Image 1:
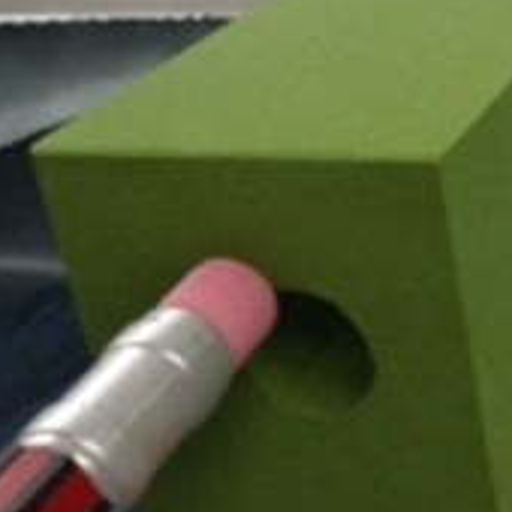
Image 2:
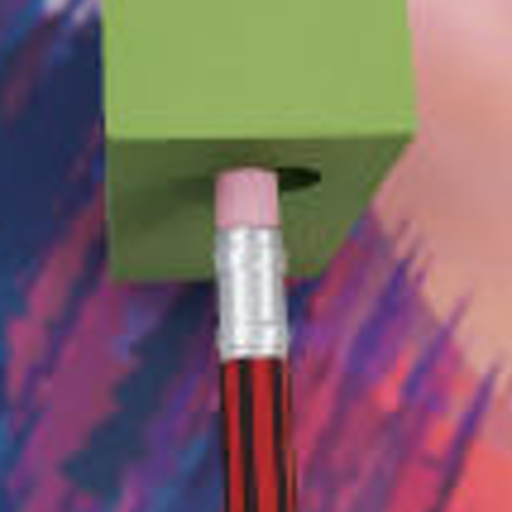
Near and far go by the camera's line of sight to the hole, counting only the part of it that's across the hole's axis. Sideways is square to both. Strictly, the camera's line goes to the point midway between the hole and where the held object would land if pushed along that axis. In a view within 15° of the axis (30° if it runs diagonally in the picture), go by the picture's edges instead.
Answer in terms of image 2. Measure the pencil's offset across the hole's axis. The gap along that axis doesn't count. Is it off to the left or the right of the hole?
left
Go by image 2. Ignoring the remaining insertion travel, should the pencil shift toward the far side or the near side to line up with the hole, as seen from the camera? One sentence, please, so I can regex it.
It should shift toward the far side.
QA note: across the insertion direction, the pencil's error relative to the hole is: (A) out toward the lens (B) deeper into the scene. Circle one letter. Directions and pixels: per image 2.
A
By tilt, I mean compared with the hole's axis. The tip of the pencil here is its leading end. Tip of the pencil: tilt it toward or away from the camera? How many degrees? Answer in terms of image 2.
Away, 3°
